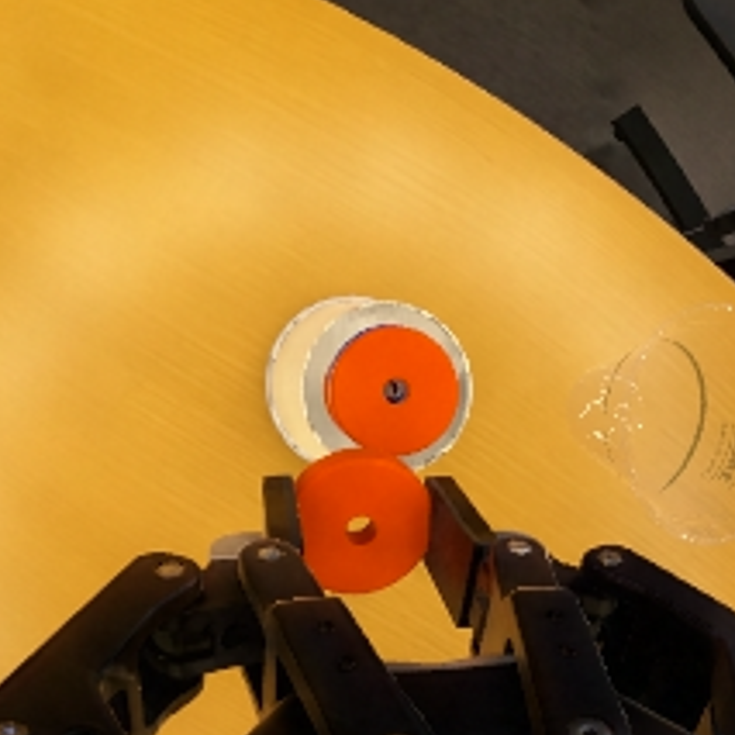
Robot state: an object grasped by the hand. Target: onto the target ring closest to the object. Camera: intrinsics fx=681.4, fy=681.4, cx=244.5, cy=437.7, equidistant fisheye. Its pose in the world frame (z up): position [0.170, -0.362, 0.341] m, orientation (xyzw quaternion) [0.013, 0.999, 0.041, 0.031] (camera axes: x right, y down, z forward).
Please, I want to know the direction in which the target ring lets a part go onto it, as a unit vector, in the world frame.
[0.00, 0.00, -1.00]
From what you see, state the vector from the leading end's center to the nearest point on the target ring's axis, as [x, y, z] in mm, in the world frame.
[-14.5, -30.7, 0.0]
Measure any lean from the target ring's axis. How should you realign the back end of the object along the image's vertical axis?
Tilt it up
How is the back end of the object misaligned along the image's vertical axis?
Tilted down
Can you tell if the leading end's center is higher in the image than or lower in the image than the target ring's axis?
Lower
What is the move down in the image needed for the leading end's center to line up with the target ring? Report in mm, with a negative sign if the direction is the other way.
-31
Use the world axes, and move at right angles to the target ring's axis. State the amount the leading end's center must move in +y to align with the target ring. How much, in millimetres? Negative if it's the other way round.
-31
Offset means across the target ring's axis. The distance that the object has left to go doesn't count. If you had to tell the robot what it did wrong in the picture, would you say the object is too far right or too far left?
I'd say it's too far left.
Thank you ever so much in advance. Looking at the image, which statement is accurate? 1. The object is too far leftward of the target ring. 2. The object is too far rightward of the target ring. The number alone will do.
1
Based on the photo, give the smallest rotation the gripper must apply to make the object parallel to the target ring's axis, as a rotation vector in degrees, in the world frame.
[13, 4, 0]
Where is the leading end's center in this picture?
(354, 514)
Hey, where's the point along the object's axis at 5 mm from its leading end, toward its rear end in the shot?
(357, 522)
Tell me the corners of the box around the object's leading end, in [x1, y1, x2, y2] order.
[281, 445, 424, 578]
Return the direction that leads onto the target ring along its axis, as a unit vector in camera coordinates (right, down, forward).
[0.06, -0.08, 0.99]
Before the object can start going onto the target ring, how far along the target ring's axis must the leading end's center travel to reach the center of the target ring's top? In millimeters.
Can't tell exactly from nearly end-on: about 7 to 27 mm. A side view would help.
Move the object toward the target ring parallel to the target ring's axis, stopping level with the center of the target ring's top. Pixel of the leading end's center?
(347, 500)
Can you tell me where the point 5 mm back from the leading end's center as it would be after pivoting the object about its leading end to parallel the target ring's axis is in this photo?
(356, 518)
